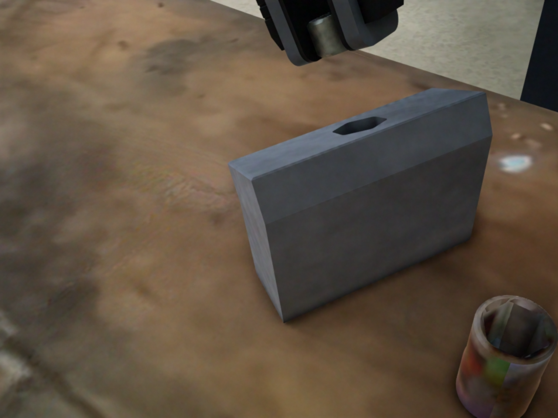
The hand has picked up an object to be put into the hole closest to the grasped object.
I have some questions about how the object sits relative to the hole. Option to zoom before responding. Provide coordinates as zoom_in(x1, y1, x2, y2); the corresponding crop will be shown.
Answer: zoom_in(240, 0, 420, 180)
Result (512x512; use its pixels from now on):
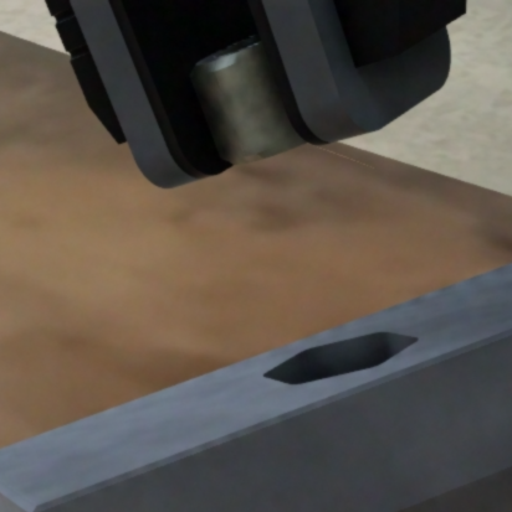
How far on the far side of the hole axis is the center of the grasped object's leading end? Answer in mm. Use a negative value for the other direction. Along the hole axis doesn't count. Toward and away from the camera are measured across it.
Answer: 1.3
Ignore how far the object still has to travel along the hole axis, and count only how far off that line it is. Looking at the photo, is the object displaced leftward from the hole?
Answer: No
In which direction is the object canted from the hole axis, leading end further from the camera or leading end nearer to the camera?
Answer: Further
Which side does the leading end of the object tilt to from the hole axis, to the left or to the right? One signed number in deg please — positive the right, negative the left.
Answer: 6
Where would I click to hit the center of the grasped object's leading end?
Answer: [296, 137]
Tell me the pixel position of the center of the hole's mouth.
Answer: [339, 357]
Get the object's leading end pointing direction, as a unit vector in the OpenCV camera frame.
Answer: [0.38, 0.86, 0.34]
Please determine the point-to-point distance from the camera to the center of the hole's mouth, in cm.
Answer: 18.5 cm
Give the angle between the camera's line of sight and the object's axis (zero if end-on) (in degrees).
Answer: 83
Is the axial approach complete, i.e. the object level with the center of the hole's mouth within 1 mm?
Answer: No
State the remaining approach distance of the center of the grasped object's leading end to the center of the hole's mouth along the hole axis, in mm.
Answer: 24.3 mm
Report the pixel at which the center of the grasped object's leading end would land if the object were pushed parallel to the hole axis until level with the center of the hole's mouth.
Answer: [347, 352]
